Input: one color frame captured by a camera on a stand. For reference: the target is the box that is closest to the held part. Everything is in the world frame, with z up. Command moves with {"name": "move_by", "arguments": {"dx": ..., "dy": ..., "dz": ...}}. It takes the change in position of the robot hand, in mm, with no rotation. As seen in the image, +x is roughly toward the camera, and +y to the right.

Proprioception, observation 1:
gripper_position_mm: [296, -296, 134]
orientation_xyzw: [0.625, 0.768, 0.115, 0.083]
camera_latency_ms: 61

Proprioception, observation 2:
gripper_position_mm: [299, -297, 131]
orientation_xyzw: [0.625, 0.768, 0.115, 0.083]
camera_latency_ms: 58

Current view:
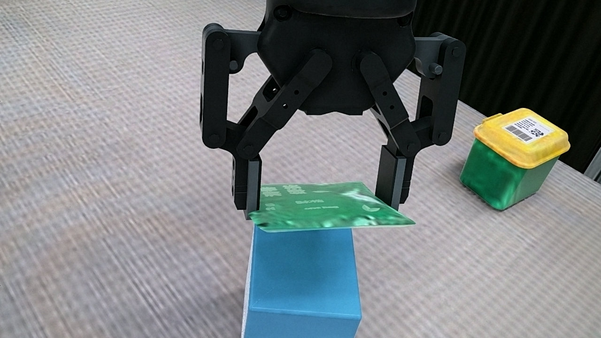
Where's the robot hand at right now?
[299, -297, 131]
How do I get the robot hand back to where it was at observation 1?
{"name": "move_by", "arguments": {"dx": -3, "dy": 1, "dz": 3}}
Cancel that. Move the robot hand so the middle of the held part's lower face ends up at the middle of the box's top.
{"name": "move_by", "arguments": {"dx": 4, "dy": 1, "dz": -45}}
